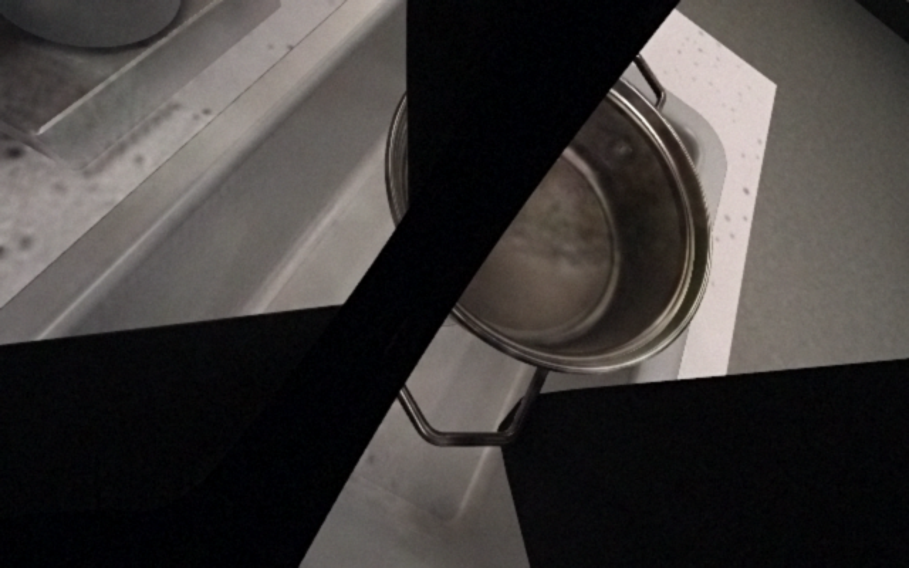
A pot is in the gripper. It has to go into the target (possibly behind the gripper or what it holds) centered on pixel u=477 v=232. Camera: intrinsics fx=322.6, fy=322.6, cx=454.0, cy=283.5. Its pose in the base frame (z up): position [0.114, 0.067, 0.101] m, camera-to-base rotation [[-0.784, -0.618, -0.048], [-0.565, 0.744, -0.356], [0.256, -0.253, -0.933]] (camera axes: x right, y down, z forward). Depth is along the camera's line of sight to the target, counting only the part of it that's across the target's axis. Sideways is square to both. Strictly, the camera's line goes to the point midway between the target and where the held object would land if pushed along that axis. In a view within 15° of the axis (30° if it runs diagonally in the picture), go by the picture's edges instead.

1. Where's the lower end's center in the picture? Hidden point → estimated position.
(520, 229)
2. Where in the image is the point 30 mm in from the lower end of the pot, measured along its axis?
(570, 186)
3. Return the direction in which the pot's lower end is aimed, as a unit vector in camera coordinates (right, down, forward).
[-0.27, 0.24, 0.93]
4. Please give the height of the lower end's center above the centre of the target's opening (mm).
4.3 mm
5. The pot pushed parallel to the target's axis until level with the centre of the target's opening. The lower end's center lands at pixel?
(515, 233)
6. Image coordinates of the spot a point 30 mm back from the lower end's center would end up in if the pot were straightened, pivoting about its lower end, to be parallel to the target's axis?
(568, 184)
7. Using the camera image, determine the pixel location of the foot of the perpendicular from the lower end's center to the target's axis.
(481, 227)
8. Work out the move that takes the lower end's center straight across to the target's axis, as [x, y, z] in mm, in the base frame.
[11.6, 9.5, 0.0]
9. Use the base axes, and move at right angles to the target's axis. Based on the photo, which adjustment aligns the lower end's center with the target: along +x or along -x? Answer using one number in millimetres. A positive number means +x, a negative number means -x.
11.6
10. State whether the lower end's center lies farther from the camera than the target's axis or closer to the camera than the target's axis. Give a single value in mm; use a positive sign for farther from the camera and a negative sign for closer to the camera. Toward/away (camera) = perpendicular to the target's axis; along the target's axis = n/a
10.6
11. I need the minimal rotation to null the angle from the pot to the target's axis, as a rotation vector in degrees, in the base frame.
[0, 1, 0]
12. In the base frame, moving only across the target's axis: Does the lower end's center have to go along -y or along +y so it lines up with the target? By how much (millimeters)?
+y, 9.5 mm
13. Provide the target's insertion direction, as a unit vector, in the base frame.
[0.00, 0.00, -1.00]
